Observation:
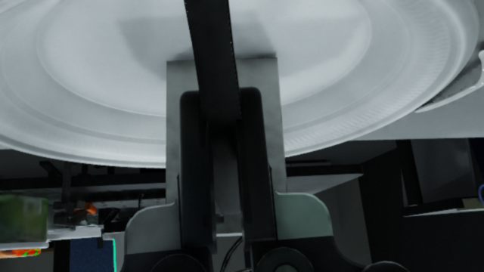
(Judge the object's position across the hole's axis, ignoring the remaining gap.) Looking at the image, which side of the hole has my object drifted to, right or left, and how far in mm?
Right, 9 mm

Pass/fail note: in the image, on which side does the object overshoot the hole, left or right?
Right

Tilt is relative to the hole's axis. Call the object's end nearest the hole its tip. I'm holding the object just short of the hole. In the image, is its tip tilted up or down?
Down

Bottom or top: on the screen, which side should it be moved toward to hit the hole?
bottom

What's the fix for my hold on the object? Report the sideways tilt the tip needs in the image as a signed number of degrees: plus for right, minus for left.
-3°

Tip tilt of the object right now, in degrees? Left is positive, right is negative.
-3°

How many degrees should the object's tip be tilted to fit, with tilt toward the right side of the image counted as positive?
-3°
